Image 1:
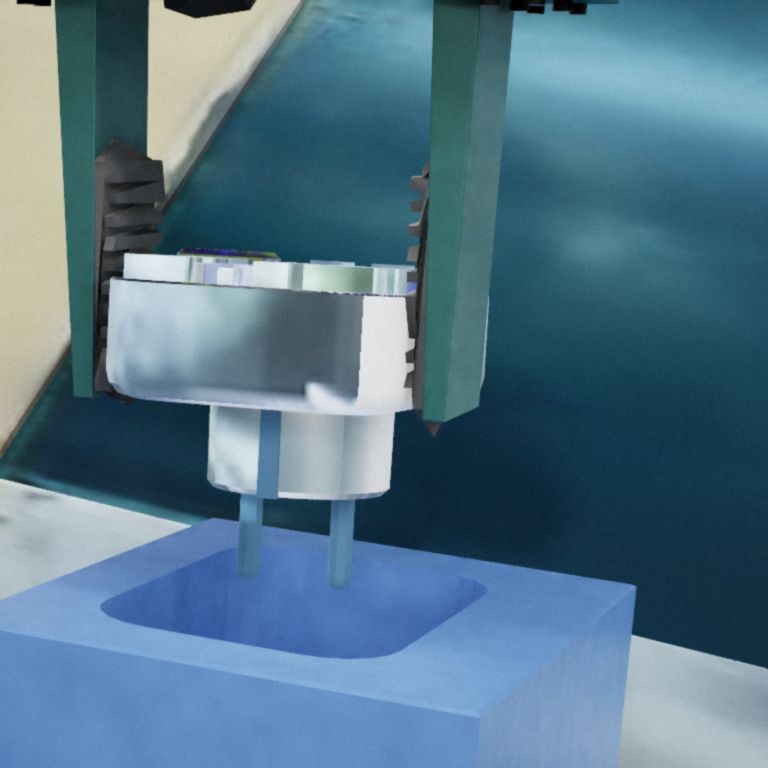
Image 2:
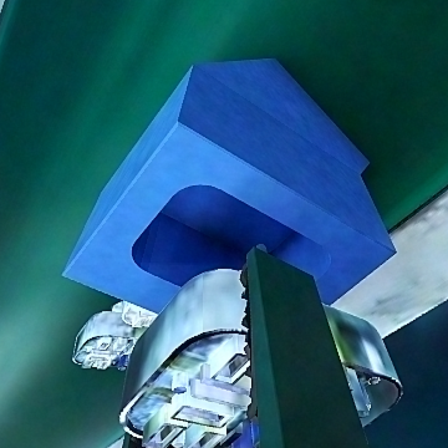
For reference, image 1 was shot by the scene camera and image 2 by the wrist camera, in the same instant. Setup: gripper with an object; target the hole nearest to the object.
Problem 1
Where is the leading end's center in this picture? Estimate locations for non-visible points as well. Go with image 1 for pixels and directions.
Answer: (292,584)

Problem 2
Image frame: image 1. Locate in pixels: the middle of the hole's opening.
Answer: (303,597)

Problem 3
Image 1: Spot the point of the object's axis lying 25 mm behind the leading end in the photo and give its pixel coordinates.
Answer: (299,458)

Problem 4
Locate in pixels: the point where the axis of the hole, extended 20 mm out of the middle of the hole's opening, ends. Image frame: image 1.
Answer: (312,496)

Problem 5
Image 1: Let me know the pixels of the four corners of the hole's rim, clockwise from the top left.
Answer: (73,613), (246,540), (504,582), (375,667)

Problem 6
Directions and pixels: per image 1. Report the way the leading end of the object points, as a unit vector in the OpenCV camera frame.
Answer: [-0.06, 1.00, 0.06]

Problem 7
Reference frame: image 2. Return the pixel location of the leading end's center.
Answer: (247,259)

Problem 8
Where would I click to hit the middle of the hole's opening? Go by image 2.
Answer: (233,258)

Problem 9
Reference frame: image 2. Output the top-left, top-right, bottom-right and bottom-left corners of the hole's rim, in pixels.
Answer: (191,173), (343,257), (265,324), (119,260)

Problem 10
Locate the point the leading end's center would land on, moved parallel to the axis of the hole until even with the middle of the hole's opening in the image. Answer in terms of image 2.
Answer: (247,257)

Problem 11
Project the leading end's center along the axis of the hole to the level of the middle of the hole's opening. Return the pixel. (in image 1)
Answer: (292,588)

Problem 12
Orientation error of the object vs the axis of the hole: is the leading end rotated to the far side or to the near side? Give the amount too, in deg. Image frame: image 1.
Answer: 4.3 degrees to the near side

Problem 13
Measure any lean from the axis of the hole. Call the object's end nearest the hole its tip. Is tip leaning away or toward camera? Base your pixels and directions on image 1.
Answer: toward

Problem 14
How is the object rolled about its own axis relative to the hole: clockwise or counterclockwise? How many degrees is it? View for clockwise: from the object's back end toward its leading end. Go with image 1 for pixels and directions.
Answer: 1.8 degrees counterclockwise

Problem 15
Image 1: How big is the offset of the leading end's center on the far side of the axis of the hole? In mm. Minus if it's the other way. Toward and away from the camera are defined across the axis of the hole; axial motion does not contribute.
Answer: 6

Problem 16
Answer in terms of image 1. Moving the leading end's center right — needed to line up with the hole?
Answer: yes

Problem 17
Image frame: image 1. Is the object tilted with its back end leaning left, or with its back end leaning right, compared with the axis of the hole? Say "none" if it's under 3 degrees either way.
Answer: none

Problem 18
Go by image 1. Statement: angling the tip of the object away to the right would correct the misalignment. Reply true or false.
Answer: false
